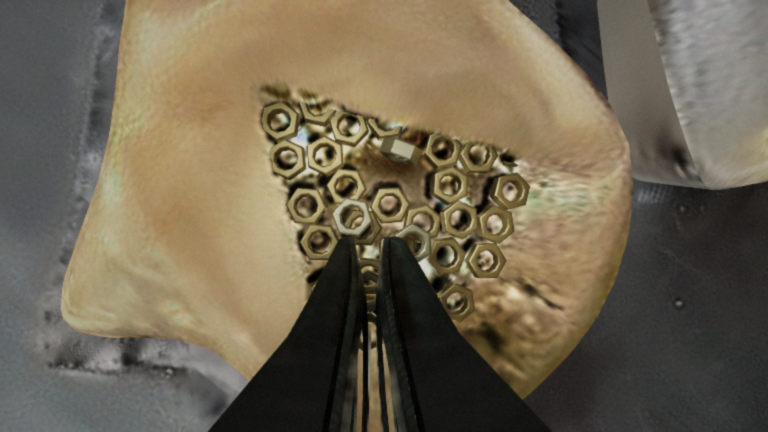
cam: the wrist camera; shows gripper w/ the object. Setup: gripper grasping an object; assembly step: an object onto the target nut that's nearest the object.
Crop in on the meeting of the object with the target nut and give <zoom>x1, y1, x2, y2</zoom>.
<zoom>310, 230, 410, 330</zoom>
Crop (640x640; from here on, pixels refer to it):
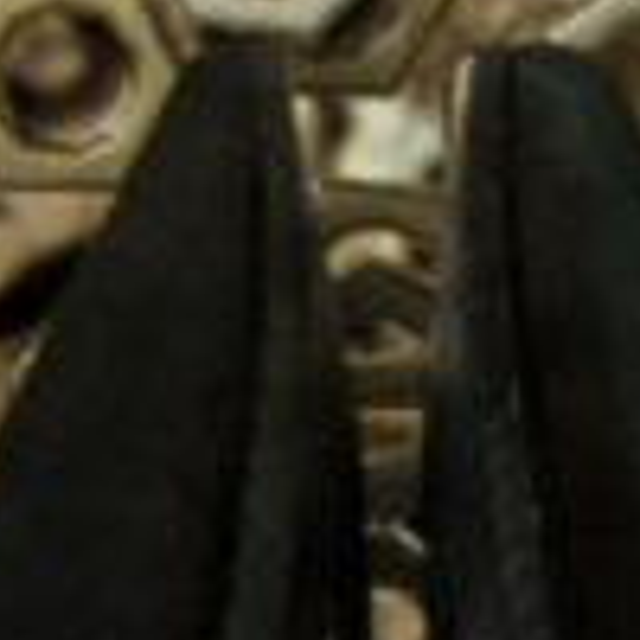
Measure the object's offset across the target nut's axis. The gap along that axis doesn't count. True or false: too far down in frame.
True
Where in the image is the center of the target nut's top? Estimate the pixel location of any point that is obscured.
x=377, y=300
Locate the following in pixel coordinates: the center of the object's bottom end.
x=376, y=380
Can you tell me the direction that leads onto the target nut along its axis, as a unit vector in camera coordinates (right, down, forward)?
[-0.09, 0.02, 1.00]
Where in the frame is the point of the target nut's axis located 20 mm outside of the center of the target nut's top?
x=414, y=375
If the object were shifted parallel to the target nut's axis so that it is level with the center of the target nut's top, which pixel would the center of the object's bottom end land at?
x=373, y=373
